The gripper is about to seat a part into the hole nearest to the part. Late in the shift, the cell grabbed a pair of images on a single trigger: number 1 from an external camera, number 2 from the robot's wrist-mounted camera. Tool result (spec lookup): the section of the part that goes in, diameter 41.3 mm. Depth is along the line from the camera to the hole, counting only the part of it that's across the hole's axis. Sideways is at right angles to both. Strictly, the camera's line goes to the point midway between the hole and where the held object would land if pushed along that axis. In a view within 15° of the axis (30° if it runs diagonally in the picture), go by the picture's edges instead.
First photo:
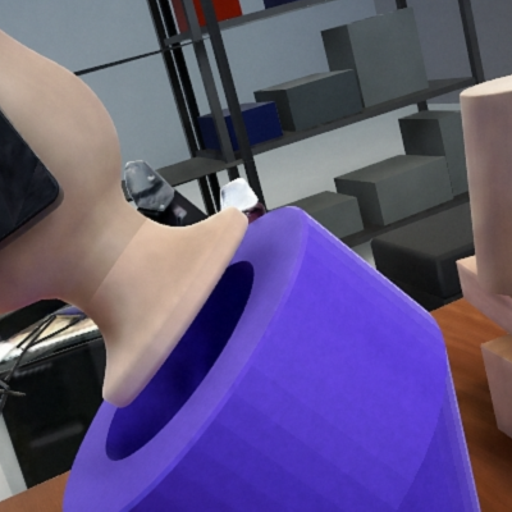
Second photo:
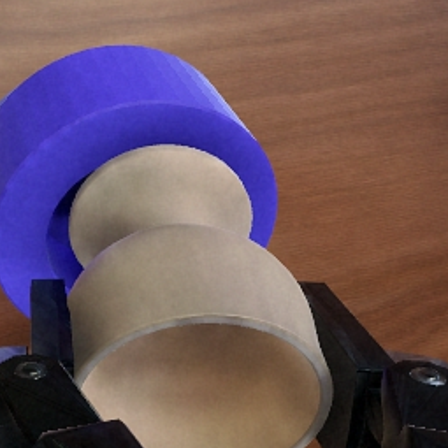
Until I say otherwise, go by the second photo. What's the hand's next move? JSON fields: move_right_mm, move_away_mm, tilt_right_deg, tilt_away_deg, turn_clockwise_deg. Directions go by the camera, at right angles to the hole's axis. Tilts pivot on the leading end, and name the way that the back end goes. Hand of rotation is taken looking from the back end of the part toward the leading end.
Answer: {"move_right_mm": -6.4, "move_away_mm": 5.0, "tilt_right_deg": 9, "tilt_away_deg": 1, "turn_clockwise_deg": 0}
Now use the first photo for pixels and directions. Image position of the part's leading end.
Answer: (187, 312)
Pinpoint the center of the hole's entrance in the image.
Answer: (178, 355)
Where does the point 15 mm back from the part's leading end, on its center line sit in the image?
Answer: (117, 266)
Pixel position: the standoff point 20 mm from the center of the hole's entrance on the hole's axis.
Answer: (90, 292)
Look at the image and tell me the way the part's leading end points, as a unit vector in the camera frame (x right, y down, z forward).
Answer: [0.82, 0.56, 0.07]
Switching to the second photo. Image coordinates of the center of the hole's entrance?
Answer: (135, 234)
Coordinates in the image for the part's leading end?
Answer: (157, 218)
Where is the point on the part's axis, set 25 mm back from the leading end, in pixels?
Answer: (171, 289)
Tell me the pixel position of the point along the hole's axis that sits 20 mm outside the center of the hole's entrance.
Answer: (157, 285)
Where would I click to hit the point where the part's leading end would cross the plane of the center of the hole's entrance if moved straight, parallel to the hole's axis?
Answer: (152, 208)
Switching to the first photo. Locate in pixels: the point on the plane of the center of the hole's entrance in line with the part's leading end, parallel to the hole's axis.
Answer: (205, 326)
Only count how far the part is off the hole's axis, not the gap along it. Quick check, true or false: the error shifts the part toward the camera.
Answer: True
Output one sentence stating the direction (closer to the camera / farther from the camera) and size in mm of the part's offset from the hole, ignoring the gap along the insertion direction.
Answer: The part is 4 mm closer to the camera.
